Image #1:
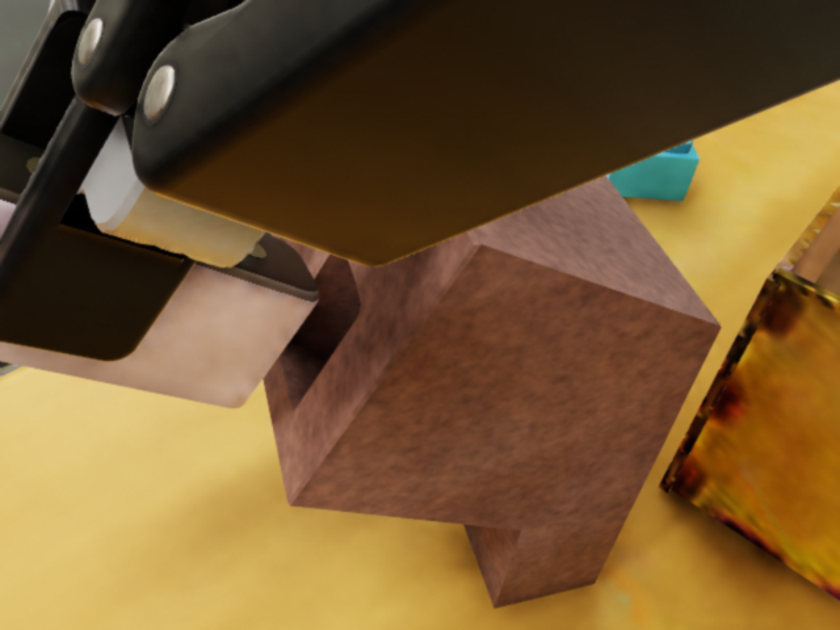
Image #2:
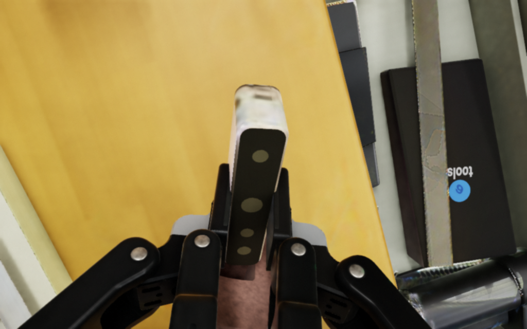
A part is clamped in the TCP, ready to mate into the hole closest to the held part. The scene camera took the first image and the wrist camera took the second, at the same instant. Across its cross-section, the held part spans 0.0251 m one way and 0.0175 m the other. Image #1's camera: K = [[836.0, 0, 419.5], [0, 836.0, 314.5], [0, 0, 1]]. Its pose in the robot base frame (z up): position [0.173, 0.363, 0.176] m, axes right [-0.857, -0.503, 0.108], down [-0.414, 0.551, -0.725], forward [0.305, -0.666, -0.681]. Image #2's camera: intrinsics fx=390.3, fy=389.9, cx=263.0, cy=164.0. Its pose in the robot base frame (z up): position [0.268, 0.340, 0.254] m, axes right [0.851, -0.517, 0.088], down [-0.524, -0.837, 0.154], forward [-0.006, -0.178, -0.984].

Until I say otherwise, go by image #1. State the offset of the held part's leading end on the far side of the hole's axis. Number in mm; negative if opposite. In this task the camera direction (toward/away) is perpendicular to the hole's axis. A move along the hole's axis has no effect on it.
1

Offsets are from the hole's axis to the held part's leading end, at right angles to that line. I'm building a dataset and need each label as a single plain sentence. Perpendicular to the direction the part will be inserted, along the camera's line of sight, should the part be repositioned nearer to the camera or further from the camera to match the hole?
It should be repositioned nearer to the camera.

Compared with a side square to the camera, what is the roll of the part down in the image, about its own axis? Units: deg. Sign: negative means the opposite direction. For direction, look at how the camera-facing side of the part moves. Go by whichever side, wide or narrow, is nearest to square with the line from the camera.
31

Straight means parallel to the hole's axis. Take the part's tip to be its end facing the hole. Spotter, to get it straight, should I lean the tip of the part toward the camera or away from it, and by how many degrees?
Toward the camera, 10°

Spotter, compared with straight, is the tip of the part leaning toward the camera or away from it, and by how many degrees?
Away from the camera, 10°

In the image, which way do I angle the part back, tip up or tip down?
Tip up

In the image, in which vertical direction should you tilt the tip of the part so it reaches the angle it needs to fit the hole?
Up

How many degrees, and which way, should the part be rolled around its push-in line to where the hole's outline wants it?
7° clockwise.

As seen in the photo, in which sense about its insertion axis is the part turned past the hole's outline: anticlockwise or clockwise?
anticlockwise

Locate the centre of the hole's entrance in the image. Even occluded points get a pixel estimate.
(316, 325)

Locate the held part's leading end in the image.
(275, 327)

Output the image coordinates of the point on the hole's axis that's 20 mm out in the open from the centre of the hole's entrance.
(207, 298)

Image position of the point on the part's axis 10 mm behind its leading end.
(225, 312)

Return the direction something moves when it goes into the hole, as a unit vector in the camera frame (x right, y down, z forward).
[0.81, 0.22, 0.54]

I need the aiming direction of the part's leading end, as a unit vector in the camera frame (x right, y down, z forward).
[0.70, 0.25, 0.67]

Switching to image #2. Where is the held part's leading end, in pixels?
(240, 244)

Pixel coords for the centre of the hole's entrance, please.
(237, 257)

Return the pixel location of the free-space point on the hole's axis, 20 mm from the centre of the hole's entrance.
(245, 228)

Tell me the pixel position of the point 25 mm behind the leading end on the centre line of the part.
(245, 210)

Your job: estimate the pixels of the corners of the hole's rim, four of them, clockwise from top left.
(220, 235), (256, 241), (254, 282), (215, 275)

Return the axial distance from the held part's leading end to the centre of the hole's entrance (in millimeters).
7

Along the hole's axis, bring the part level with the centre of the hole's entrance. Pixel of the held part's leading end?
(237, 253)

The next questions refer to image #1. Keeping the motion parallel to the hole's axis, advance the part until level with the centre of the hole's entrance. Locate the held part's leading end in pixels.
(310, 335)
